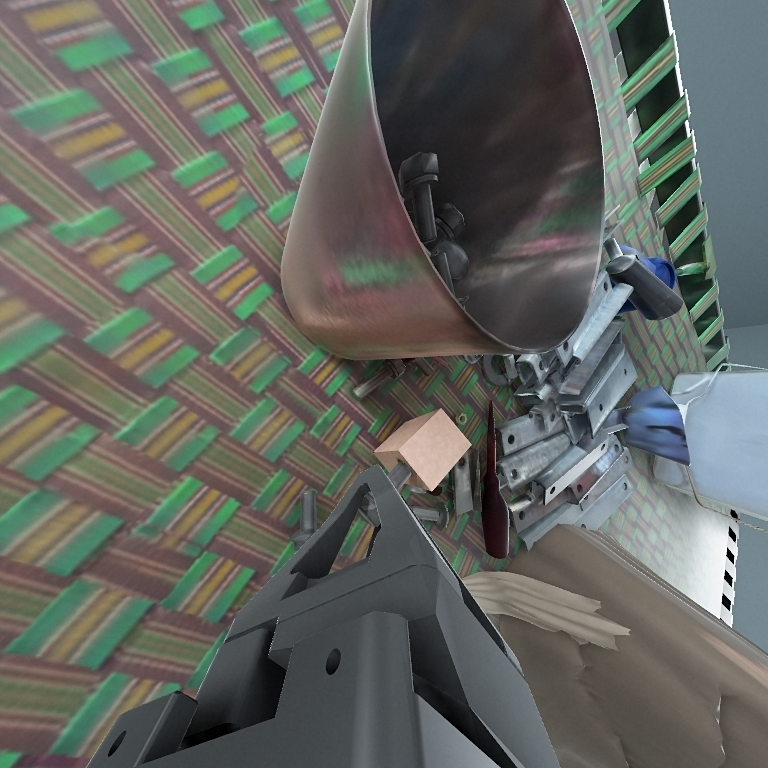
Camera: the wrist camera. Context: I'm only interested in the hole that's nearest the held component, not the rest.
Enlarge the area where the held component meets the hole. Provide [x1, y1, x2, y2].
[340, 430, 440, 530]
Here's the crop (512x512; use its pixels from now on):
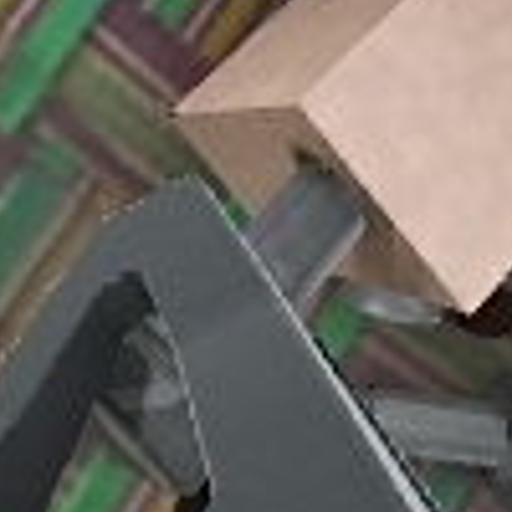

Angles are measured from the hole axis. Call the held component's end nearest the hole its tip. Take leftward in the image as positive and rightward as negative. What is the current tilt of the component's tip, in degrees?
3°

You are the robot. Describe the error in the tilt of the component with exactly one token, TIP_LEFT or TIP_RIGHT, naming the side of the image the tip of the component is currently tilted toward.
TIP_LEFT

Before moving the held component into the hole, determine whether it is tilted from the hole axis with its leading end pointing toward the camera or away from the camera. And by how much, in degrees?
Away, 4°

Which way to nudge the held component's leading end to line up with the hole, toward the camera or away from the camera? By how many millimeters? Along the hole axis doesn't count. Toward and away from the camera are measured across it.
Can't tell exactly from this view: probably between 4.0 mm away and 16.0 mm away. A closer look or another angle would help.

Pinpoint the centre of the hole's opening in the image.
(330, 187)

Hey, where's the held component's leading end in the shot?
(337, 190)

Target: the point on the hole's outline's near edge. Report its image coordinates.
(339, 177)

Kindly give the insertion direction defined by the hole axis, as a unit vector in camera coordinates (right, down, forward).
[0.72, -0.56, 0.40]

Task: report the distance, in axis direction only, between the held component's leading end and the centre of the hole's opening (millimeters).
1.5 mm

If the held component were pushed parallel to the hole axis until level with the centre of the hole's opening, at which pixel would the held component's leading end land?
(345, 181)

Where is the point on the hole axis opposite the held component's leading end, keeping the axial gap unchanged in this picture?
(321, 196)

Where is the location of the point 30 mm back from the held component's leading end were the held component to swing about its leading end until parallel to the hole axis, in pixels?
(152, 382)
